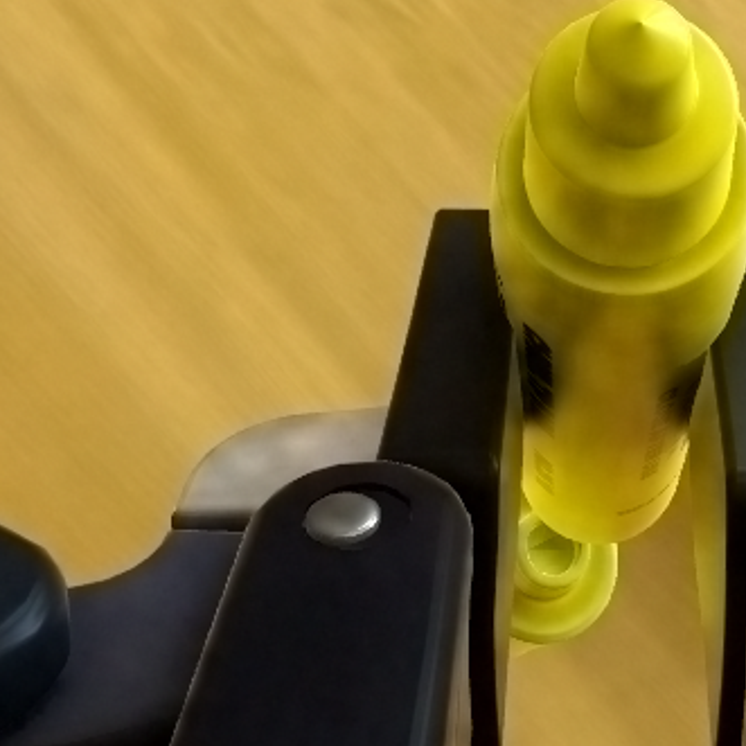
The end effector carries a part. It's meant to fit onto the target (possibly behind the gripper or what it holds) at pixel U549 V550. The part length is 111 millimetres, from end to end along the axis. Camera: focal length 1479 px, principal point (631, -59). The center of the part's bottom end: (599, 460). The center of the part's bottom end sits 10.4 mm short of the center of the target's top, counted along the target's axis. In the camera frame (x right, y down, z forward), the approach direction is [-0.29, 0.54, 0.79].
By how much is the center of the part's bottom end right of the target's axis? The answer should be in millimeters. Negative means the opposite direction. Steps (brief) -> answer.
Leading end at (599, 460), target at (549, 550)
Gap along the axis ≈ 10.4 mm
Pushed straight on, it lands at (575, 483)
Its miss has a component of 24.0 px right
Scale that way ≈ 8.31 px/mm
Offset = 24.0 / 8.31 = 2.9 mm
Final answer: +2.9
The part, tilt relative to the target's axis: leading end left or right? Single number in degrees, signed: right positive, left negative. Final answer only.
+15
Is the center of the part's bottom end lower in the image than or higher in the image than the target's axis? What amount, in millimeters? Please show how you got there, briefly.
Leading end at (599, 460), target at (549, 550)
Gap along the axis ≈ 10.4 mm
Pushed straight on, it lands at (575, 483)
Its miss has a component of 68.2 px up in the image
Scale that way ≈ 8.94 px/mm
Offset = 68.2 / 8.94 = 7.6 mm
Final answer: higher, 7.6 mm
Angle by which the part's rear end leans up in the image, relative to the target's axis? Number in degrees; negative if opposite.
-5
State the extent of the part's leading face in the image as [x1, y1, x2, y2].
[518, 379, 678, 545]
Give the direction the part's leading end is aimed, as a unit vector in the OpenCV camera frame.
[-0.04, 0.50, 0.87]
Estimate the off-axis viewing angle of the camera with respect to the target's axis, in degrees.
18°
